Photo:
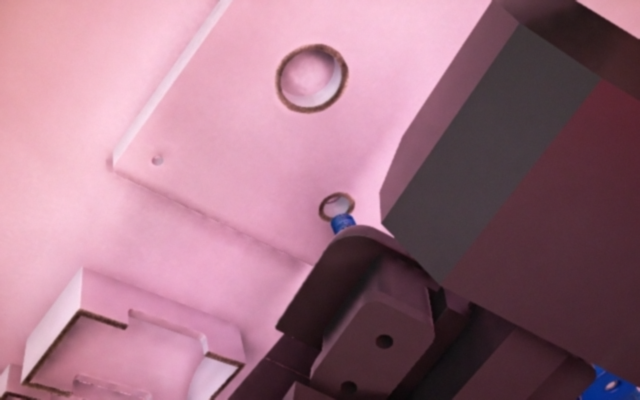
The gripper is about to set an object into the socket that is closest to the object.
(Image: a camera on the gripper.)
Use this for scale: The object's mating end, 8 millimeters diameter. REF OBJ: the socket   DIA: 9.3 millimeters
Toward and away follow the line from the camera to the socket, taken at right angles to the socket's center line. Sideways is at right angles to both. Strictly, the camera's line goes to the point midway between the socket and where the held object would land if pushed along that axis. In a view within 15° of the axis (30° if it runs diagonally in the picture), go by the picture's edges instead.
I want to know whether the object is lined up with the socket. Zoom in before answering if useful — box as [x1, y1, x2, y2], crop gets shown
[310, 170, 410, 270]
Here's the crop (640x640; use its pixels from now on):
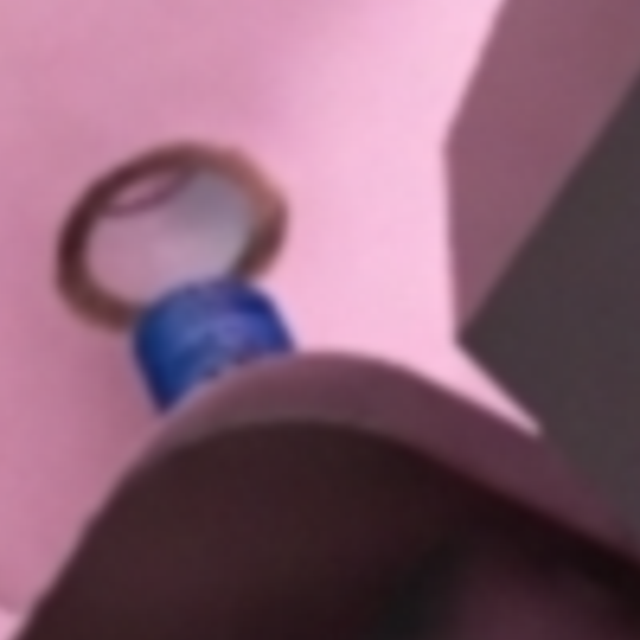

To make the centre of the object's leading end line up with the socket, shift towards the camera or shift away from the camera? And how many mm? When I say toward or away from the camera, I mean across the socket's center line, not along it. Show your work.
Leading end at [206, 334], socket at [171, 241]
Gap along the axis ≈ 3.8 mm
Pushed straight in, it lands at [186, 291]
Its miss has a component of 51.8 px away from the camera
Scale that way ≈ 14.15 px/mm
Offset = 51.8 / 14.15 = 3.7 mm
Final answer: 3.7 mm towards

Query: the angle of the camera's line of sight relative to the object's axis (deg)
41

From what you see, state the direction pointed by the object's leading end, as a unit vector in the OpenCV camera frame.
[-0.24, -0.57, 0.78]

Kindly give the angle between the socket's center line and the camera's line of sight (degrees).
40

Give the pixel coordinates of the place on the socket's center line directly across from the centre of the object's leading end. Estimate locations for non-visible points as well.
[190, 283]

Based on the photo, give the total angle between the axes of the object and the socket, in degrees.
1
